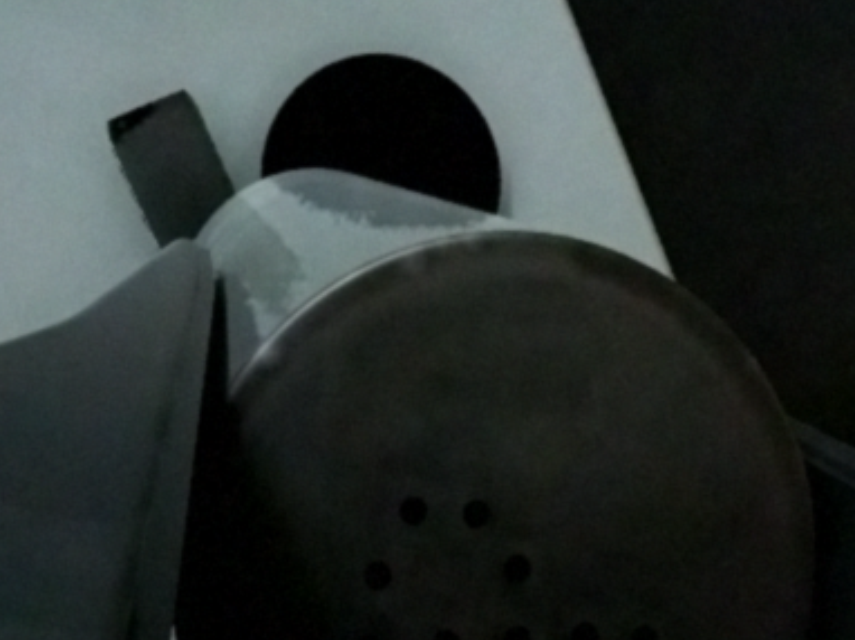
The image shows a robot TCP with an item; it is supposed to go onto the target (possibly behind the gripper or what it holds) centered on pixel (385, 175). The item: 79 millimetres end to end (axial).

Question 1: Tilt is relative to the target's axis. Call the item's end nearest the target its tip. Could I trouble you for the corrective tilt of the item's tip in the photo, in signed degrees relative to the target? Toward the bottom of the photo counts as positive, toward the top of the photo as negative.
+7°
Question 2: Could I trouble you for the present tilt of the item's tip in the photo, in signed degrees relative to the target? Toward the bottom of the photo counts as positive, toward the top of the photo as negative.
-7°
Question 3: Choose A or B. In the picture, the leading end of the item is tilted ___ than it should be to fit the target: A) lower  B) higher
B
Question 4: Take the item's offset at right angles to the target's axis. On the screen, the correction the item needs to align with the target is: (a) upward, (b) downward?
(a) upward
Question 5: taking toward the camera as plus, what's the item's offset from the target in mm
+13.9 mm
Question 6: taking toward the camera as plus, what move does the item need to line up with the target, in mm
-13.9 mm
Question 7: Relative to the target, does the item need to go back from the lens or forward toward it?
Back from the lens, 13.9 mm.
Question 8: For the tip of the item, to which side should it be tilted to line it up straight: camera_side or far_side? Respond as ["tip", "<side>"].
["tip", "camera_side"]
